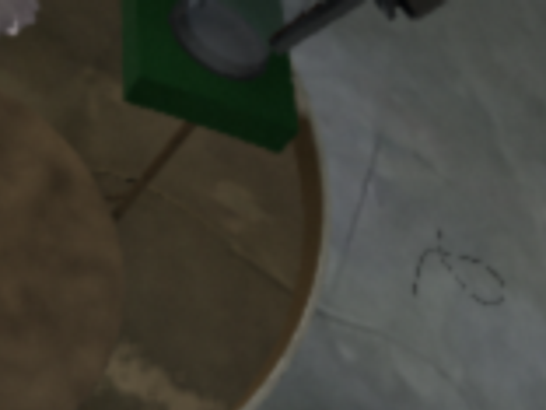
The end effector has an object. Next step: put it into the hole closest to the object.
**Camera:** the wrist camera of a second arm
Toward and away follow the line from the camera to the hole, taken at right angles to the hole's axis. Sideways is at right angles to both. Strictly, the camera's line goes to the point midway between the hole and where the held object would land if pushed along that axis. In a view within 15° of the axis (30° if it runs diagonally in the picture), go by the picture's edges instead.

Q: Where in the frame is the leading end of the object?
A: x=227, y=30
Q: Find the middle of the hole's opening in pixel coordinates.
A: x=219, y=38
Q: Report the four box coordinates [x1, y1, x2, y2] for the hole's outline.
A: [175, 2, 261, 75]
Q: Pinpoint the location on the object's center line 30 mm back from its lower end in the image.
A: x=244, y=5
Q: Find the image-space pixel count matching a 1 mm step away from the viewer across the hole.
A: 0.8
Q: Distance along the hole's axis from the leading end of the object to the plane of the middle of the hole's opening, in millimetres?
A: Hard to tell from this far: roughly 0 to 57 mm. A closer look would settle it.
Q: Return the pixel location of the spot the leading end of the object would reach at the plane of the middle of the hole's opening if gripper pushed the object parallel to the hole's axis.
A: x=223, y=36
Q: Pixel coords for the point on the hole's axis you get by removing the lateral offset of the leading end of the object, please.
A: x=224, y=31
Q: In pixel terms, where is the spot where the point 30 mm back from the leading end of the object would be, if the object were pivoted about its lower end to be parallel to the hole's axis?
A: x=244, y=5
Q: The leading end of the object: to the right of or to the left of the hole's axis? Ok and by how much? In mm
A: Hard to tell from this view: probably between 6.0 mm left and 5.0 mm right. I'd look again from closer, or from another side.
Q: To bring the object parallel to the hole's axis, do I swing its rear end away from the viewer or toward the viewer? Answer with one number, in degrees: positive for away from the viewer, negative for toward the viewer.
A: -1
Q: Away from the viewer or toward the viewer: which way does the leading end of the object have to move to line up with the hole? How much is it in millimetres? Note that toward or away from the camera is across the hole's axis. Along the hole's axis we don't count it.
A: Can't tell exactly from this view: somewhere between 9.0 mm toward and 9.0 mm away. A closer look or another angle would help.
